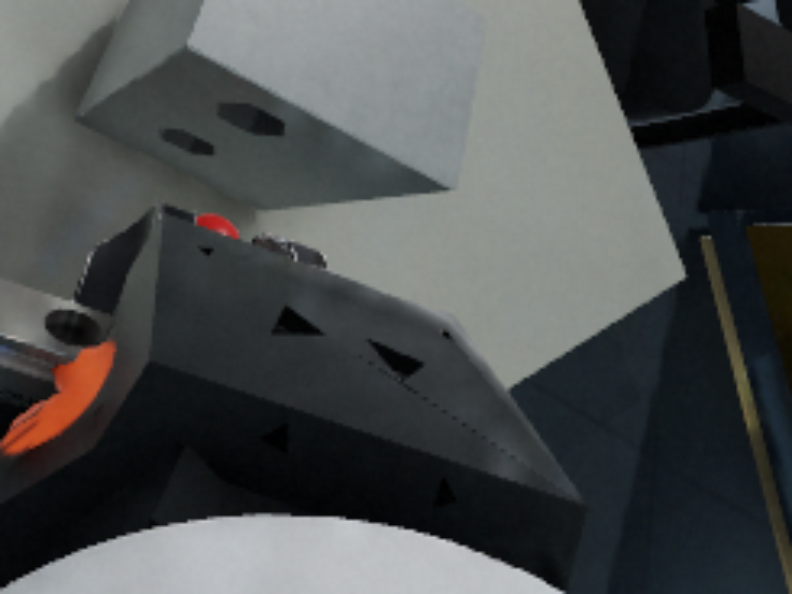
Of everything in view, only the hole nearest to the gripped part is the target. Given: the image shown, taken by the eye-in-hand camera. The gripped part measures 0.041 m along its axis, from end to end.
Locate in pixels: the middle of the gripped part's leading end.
(218, 216)

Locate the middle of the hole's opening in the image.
(249, 119)

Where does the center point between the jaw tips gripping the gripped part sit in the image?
(212, 228)

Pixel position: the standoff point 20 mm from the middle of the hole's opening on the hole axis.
(222, 200)

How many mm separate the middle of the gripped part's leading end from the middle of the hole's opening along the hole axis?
23.0 mm

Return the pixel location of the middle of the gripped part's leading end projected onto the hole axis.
(218, 213)

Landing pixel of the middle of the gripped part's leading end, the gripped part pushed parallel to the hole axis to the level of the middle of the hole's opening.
(249, 123)

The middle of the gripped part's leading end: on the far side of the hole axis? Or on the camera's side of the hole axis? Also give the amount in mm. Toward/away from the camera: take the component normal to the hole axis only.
Hard to tell from this view: probably between 5.0 mm to the camera's side and 5.0 mm to the far side. A closer look or another angle would help.

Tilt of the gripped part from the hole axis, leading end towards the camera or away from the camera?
Away
